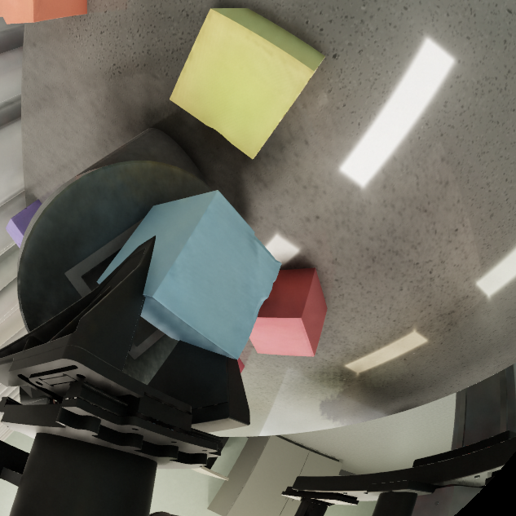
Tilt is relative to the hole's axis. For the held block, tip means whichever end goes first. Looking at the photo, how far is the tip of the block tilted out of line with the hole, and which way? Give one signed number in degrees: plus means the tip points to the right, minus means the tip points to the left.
-7°

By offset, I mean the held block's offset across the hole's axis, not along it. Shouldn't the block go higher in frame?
No

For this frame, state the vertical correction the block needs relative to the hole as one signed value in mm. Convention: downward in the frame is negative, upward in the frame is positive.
-10.3 mm

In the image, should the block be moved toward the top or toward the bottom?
Bottom

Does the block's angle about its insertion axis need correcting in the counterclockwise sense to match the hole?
No.

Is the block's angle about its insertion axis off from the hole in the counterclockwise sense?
Yes.

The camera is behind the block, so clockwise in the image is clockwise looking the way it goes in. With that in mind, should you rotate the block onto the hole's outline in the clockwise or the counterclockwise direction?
Rotate it in the clockwise direction.

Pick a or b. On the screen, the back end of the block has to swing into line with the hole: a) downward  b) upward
a

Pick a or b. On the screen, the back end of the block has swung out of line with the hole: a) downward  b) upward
b

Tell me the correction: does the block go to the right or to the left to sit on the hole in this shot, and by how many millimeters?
To the left, 6.4 millimeters

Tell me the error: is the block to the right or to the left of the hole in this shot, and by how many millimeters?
To the right, 6.4 millimeters
